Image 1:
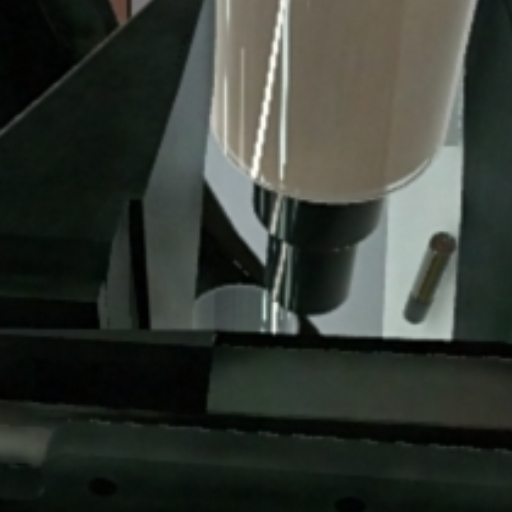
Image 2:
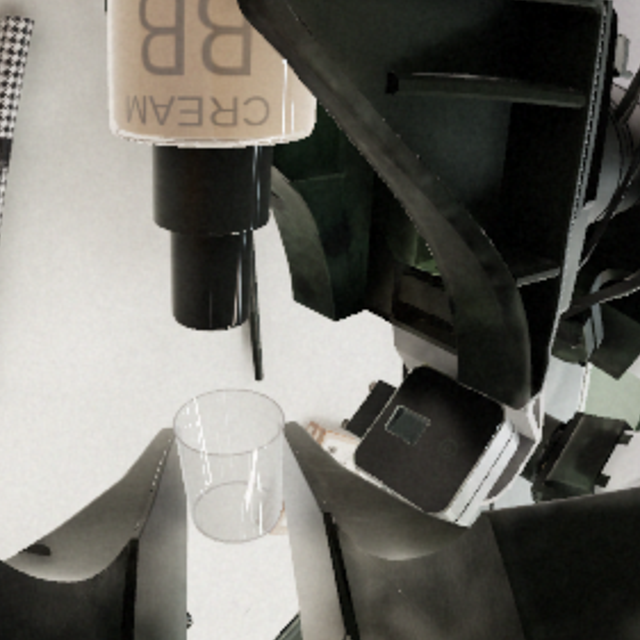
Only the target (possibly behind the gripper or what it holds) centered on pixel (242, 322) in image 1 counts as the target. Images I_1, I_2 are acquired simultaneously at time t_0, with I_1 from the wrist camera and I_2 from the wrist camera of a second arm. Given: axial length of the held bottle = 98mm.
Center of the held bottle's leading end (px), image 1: x=307, y=286
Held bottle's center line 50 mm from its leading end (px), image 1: x=334, y=65
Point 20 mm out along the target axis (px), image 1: x=247, y=247
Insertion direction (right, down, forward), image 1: [-0.03, 0.76, 0.65]
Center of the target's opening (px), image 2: x=228, y=419
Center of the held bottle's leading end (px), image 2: x=211, y=316
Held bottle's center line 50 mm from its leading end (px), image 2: x=212, y=65
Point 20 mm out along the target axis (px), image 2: x=221, y=331
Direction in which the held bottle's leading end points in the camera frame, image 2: [-0.03, 0.87, 0.49]
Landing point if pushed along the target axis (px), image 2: x=216, y=384
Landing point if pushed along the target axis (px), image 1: x=299, y=348
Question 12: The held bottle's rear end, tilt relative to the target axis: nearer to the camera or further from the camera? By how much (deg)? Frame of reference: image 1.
Nearer, 5°
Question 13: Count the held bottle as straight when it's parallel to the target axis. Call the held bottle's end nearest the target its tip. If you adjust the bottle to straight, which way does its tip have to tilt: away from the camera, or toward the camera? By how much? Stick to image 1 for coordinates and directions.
Toward the camera, 5 degrees
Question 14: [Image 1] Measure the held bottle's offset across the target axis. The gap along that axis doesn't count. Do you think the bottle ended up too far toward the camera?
Yes
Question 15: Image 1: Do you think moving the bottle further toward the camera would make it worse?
Yes
